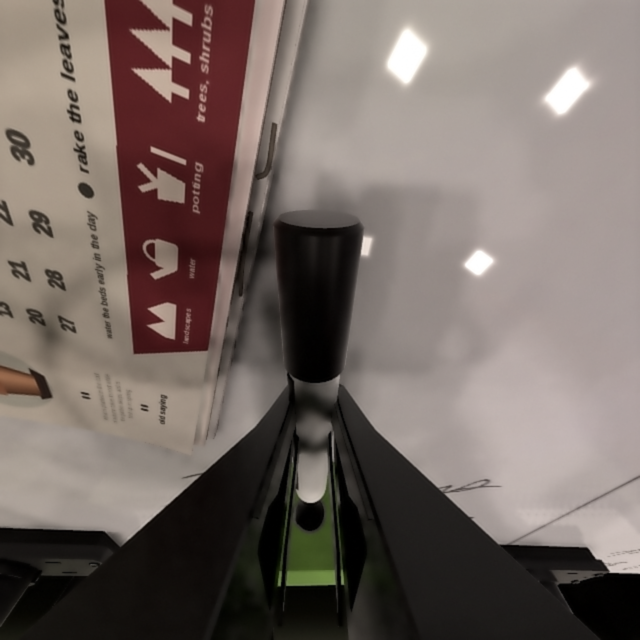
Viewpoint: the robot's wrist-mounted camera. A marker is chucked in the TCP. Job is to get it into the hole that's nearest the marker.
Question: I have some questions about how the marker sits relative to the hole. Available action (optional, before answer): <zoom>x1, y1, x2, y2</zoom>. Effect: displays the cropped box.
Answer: <zoom>230, 400, 390, 560</zoom>
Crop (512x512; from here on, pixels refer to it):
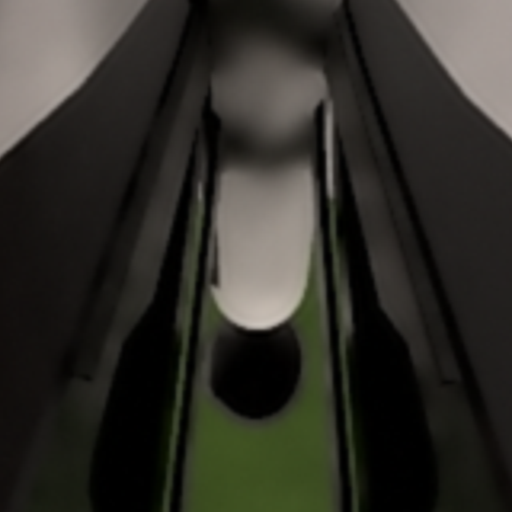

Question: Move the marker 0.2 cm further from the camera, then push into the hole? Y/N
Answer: No. That move goes the wrong way. Shift the marker 0.2 cm nearer to the camera. Then push it straight in.

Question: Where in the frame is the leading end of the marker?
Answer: (258, 273)

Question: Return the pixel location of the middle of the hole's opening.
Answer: (254, 361)

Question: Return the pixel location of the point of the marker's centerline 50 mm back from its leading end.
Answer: (263, 121)

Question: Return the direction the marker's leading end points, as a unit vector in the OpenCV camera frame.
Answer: [-0.04, 0.82, 0.58]

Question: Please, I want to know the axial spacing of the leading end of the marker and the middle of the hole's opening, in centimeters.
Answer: 3.2 cm

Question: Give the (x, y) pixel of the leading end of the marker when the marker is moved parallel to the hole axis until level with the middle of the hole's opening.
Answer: (255, 345)

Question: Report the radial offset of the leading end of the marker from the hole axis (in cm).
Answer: 0.2 cm
